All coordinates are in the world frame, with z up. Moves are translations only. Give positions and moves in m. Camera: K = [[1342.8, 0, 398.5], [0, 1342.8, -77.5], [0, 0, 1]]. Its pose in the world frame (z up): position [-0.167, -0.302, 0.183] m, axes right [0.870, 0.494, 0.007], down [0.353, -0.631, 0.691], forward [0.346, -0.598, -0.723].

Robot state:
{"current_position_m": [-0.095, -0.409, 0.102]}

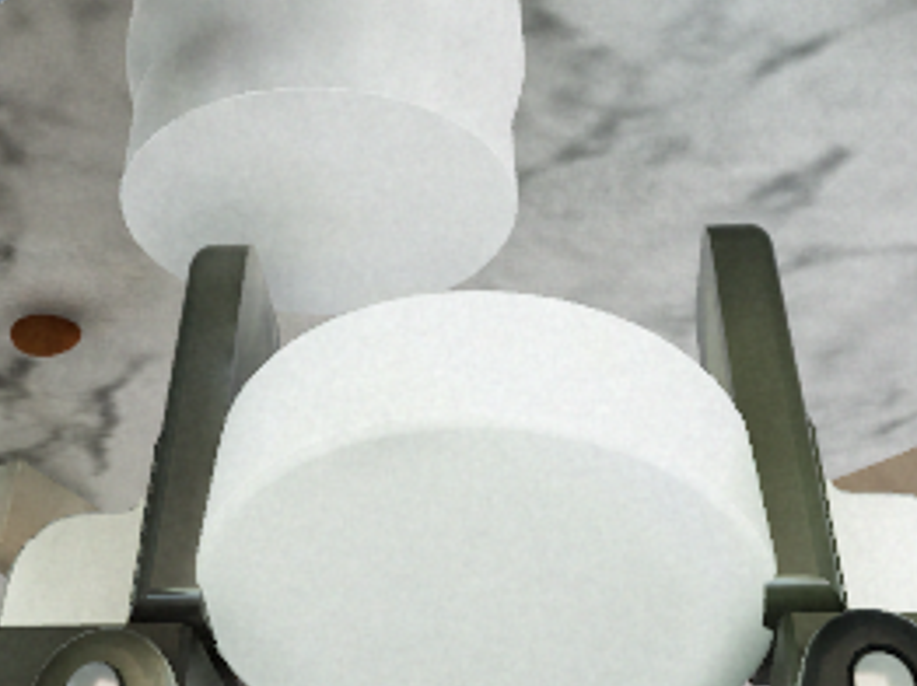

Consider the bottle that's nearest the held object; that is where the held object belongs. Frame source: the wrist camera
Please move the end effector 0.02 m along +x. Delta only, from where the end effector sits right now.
[0.020, 0.000, 0.000]
